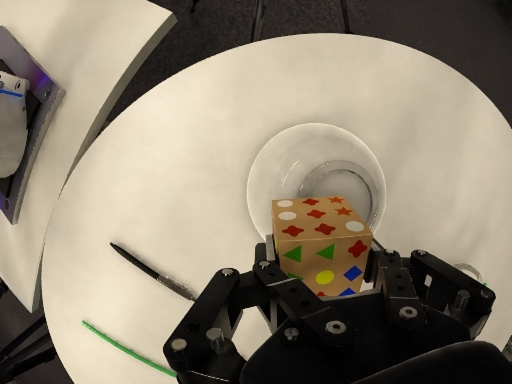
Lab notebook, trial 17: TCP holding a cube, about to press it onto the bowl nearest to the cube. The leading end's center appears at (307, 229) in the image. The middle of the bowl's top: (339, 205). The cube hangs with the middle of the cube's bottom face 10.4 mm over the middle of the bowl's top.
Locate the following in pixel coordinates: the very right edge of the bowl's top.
(370, 205)

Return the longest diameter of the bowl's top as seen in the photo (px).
72 px

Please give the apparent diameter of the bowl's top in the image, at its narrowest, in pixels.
64 px

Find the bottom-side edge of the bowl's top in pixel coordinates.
(336, 240)

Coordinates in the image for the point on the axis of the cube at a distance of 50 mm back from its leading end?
(322, 272)

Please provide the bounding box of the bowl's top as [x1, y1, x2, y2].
[304, 170, 370, 240]

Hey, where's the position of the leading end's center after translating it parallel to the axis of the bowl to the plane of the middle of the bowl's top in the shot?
(304, 225)

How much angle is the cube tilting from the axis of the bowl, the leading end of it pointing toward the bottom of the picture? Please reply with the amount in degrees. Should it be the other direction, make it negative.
-14.6

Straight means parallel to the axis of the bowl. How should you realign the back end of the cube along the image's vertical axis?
Tilt it up

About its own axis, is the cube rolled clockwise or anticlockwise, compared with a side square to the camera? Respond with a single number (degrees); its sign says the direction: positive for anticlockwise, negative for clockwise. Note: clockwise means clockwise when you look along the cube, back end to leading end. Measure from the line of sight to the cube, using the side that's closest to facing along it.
-19.2

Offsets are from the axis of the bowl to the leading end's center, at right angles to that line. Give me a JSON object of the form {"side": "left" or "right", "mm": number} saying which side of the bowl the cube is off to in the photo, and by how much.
{"side": "left", "mm": 28.8}

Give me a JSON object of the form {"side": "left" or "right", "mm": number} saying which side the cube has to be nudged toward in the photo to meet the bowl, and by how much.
{"side": "right", "mm": 28.8}

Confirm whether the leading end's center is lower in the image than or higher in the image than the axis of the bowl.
Lower

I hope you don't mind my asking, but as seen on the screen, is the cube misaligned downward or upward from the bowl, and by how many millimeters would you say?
Downward, 15.8 mm

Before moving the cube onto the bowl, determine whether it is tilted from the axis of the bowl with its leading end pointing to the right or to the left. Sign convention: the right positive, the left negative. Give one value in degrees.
+0.6
